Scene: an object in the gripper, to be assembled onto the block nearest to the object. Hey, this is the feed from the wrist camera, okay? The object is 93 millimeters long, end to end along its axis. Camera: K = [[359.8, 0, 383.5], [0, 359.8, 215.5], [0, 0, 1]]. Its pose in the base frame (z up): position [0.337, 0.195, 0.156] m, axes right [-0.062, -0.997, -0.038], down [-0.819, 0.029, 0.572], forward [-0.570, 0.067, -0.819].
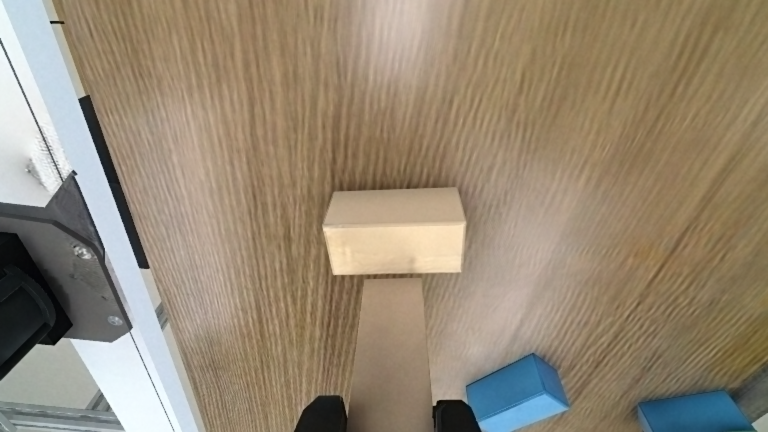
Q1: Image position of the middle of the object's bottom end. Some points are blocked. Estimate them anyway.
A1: (393, 293)
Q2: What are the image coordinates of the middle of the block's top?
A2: (395, 251)
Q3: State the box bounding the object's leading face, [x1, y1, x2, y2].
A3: [364, 276, 422, 310]
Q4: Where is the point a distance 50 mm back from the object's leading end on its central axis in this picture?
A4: (391, 378)
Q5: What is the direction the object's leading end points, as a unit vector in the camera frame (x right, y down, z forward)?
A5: [0.04, -0.42, 0.91]
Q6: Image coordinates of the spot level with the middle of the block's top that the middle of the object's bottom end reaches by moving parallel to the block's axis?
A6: (393, 290)
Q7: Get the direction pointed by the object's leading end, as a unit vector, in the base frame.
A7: [-0.17, 0.01, -0.98]
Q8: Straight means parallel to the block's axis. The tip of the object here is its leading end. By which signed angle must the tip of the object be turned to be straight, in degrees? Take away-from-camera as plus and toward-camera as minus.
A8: -10°
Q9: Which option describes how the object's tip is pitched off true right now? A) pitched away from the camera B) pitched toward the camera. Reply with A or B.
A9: A
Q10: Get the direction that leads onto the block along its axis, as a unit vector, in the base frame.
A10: [0.00, 0.00, -1.00]
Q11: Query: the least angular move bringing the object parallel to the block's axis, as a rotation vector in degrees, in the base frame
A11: [0, -10, 0]
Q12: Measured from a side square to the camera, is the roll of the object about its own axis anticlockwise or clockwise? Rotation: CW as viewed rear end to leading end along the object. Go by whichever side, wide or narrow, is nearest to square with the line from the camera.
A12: Anticlockwise
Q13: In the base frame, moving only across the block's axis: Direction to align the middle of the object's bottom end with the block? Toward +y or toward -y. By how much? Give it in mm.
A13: -y, 1.7 mm
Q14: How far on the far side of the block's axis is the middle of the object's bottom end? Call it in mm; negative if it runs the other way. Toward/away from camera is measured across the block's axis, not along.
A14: +25.4
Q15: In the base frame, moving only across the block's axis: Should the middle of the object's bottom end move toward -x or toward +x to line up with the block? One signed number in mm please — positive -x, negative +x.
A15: -25.4
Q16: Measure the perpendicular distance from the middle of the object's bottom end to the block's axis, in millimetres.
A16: 25.4 mm
